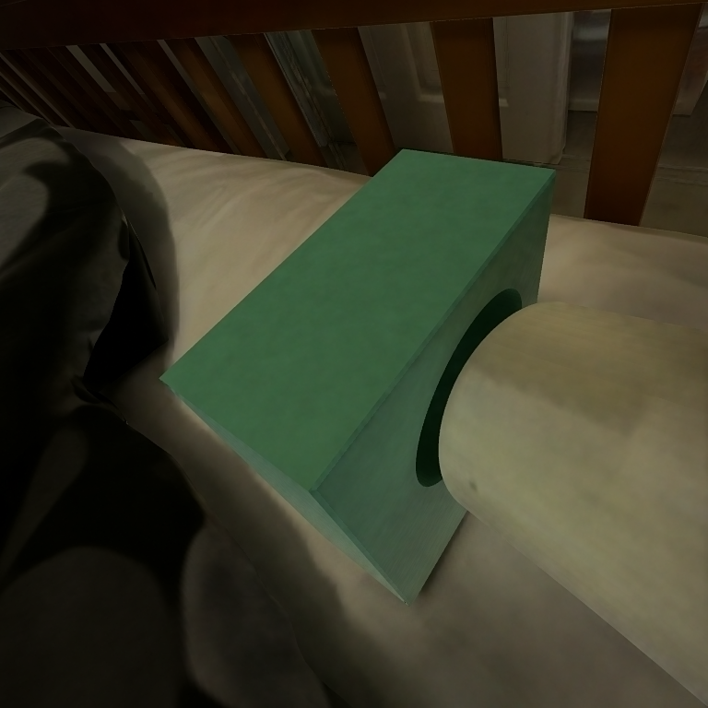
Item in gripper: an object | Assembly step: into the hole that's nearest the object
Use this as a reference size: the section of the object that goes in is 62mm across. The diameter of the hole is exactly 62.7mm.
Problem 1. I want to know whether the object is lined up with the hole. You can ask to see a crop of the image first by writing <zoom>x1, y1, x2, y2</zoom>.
<zoom>298, 170, 708, 580</zoom>
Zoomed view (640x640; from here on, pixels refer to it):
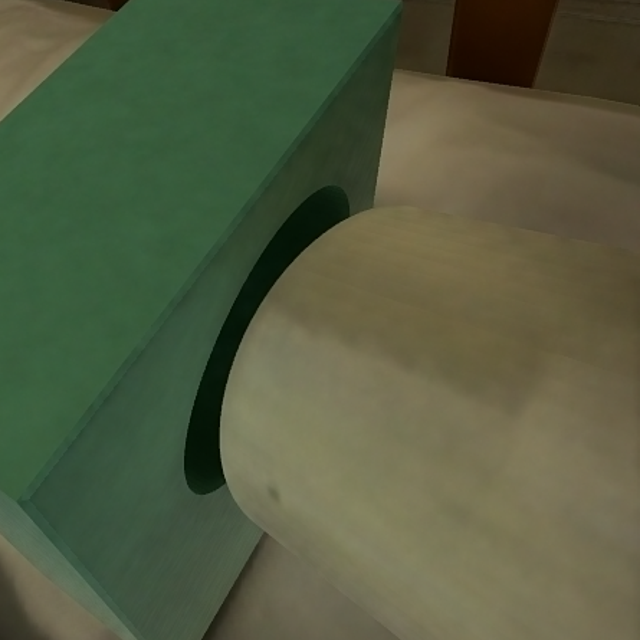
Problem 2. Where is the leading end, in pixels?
[354, 377]
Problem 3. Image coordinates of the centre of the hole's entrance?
[275, 345]
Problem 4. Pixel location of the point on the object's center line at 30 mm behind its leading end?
[531, 462]
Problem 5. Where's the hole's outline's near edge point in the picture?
[223, 322]
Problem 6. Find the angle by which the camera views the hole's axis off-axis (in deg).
75°
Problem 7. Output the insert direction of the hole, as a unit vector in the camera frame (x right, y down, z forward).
[-0.77, -0.37, 0.52]
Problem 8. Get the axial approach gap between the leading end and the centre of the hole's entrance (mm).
14.9 mm
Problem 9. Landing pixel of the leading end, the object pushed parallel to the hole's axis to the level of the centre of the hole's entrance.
[276, 342]
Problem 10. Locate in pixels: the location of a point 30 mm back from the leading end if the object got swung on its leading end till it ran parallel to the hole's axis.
[546, 463]
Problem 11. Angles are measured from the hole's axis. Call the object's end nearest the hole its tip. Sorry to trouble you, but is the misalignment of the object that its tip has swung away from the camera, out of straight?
Yes
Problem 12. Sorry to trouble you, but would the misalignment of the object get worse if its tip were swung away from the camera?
Yes
